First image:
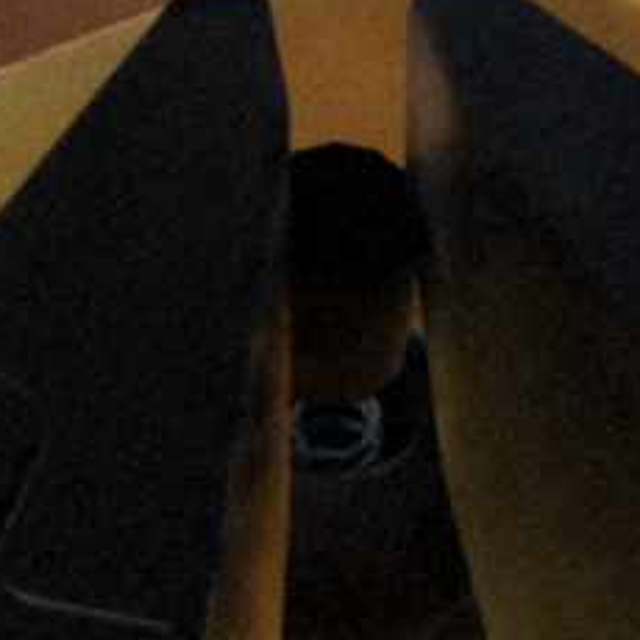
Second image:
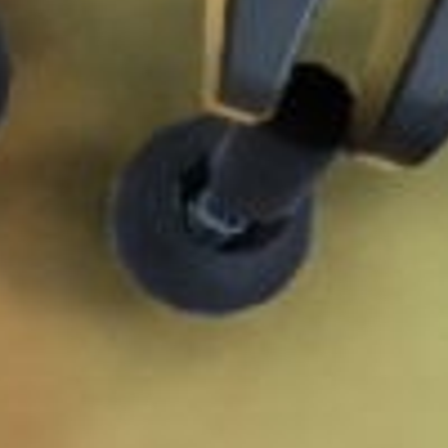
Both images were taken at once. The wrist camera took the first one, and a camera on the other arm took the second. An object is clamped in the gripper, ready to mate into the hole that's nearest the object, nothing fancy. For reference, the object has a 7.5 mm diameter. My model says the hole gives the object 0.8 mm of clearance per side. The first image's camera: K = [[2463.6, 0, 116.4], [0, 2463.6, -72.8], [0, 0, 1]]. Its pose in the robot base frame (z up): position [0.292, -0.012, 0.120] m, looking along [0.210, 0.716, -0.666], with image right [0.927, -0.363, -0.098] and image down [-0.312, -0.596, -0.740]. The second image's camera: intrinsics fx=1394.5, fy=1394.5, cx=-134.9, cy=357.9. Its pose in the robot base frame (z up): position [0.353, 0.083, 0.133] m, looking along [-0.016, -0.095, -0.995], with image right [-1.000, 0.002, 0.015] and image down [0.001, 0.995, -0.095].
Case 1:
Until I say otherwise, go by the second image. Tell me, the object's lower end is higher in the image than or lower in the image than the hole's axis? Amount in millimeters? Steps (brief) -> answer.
Leading end at [255, 180], hole at [233, 197]
Gap along the axis ≈ 5.2 mm
Pushed straight in, it lands at [237, 194]
Its miss has a component of 3.6 px up in the image
Scale that way ≈ 11.83 px/mm
Offset = 3.6 / 11.83 = 0.3 mm
Answer: Higher, 0.3 mm

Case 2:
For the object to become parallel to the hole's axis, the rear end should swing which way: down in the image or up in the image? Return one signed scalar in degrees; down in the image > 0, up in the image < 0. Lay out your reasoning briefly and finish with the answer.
Leading end at [255, 180]
10 mm back along its center line: [294, 122]
If it were straight, that would be at [296, 149]
The difference has a component of 28.0 px up in the image
At about 13.52 px/mm, that's 28.0 / 13.52 = 2.1 mm
Its rear end leans asin(2.1 / 10) = 12° that way, so its leading end points down in the image
Answer: 12

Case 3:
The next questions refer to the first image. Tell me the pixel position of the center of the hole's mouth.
[334, 399]

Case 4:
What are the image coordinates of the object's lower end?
[327, 340]

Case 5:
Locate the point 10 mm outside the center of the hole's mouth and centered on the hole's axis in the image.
[326, 270]

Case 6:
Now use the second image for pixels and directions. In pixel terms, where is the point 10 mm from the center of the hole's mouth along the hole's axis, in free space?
[270, 170]

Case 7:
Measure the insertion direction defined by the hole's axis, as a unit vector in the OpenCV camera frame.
[-0.02, 0.10, 1.00]

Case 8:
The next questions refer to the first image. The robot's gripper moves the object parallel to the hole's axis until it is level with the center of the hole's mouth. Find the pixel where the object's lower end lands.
[331, 405]

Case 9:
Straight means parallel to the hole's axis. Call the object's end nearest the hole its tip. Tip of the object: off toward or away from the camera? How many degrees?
Away, 11°

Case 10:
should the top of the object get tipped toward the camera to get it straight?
no
